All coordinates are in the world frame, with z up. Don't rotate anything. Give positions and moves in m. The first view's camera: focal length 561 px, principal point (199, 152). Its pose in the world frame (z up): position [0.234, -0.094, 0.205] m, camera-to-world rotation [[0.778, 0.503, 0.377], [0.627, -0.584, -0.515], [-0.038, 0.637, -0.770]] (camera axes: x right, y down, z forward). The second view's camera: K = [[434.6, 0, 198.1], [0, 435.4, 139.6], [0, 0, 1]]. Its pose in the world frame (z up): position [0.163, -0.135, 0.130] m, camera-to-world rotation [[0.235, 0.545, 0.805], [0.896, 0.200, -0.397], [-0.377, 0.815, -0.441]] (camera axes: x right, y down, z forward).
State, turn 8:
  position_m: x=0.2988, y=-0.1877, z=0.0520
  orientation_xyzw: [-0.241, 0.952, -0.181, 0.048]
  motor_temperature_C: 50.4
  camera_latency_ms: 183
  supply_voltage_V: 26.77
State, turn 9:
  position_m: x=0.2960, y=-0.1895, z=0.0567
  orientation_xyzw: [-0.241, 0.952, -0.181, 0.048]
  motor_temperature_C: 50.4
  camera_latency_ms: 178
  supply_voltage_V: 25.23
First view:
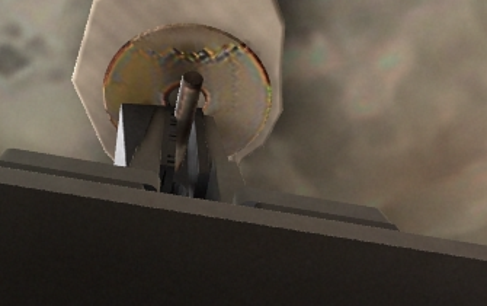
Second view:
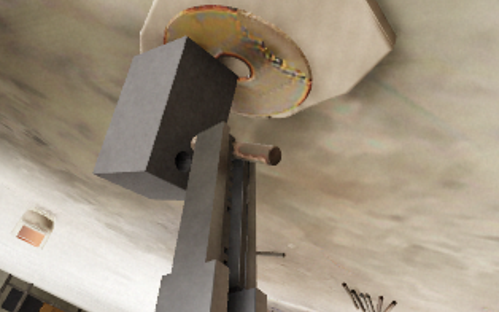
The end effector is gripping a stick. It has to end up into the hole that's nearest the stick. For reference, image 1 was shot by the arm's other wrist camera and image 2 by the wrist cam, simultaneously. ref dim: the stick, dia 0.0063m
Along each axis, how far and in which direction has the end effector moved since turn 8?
x=-0.0028, y=-0.0018, z=0.0047
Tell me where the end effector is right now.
x=0.2960, y=-0.1895, z=0.0567
